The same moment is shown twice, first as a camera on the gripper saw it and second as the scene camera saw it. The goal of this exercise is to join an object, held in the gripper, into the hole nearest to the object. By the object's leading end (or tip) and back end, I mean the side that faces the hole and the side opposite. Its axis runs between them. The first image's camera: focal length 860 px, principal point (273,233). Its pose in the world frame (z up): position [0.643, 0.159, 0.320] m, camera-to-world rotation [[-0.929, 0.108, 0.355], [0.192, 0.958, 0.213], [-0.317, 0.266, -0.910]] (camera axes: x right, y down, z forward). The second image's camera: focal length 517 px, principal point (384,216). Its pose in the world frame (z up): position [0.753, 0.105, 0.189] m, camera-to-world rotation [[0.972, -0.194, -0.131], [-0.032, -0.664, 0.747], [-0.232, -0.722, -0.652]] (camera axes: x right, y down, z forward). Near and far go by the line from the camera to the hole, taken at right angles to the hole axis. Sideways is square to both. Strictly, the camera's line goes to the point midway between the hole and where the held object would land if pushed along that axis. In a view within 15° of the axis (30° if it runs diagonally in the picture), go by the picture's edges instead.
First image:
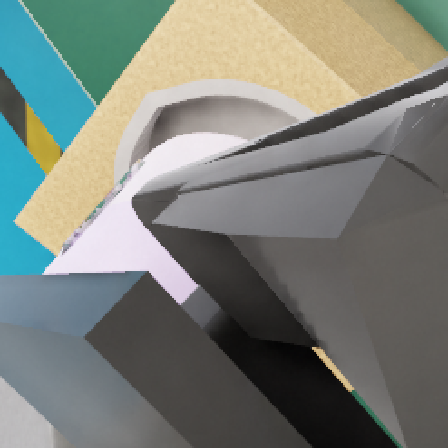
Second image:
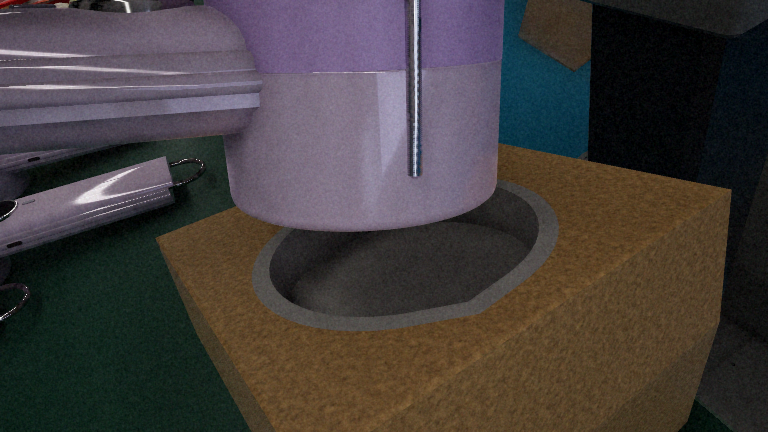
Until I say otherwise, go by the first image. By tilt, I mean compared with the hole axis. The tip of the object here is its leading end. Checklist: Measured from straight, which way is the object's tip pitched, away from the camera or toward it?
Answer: The tip is pitched 10° toward the camera.

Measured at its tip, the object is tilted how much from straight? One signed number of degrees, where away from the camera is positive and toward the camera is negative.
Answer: -10°

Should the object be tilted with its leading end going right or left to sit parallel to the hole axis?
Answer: Left

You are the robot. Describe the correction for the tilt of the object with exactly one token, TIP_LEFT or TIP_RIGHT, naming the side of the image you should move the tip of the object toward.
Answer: TIP_LEFT

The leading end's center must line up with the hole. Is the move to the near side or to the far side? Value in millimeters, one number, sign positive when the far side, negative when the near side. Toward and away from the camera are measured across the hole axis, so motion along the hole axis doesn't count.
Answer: 4.9
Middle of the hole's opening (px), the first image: (238,205)
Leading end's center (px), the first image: (241,228)
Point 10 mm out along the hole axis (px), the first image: (227,224)
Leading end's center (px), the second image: (365,187)
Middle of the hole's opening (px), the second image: (400,234)
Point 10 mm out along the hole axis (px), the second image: (393,199)
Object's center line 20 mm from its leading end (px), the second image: (361,105)
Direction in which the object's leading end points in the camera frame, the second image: [0.03, 0.94, 0.33]
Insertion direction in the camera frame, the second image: [0.19, 0.89, 0.41]
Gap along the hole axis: 14.7 mm
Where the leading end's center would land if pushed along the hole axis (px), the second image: (376,239)
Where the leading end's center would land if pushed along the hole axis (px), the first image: (257,201)
